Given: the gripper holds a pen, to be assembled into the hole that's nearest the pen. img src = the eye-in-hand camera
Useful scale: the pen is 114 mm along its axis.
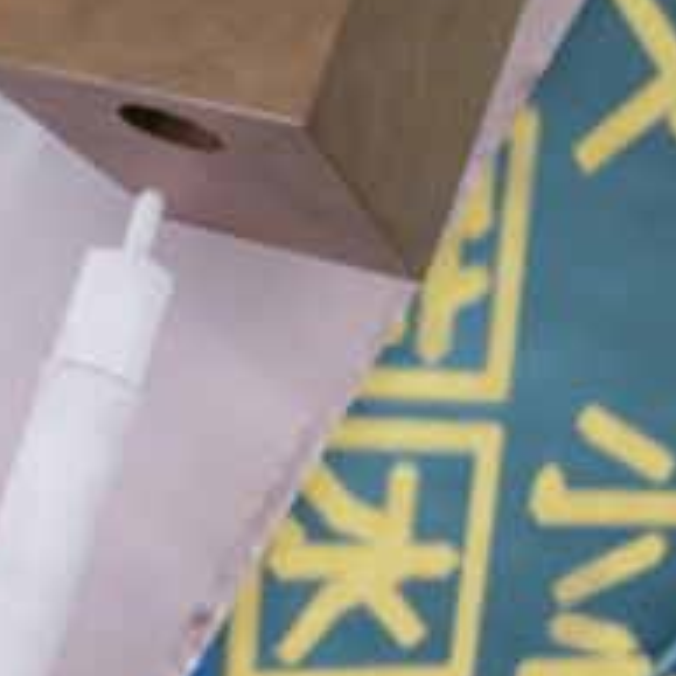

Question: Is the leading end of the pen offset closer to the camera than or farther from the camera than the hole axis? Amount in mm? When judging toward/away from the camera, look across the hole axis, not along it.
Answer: 5.0 mm closer
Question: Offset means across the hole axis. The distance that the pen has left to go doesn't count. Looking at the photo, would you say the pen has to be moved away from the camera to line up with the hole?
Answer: Yes
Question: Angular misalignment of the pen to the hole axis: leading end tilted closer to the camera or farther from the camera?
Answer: farther
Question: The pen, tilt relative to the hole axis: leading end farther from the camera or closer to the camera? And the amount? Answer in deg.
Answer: 9 degrees farther
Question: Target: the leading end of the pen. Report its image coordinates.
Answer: x=154, y=191
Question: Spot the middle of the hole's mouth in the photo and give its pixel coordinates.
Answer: x=172, y=129
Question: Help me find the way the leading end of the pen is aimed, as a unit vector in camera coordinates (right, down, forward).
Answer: [0.31, -0.95, 0.05]
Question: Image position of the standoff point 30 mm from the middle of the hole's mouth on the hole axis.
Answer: x=83, y=394
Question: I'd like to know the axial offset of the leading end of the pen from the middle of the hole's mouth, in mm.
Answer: 7.7
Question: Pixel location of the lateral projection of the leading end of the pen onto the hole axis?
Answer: x=149, y=198
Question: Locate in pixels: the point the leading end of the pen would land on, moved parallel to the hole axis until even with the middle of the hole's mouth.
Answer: x=178, y=119
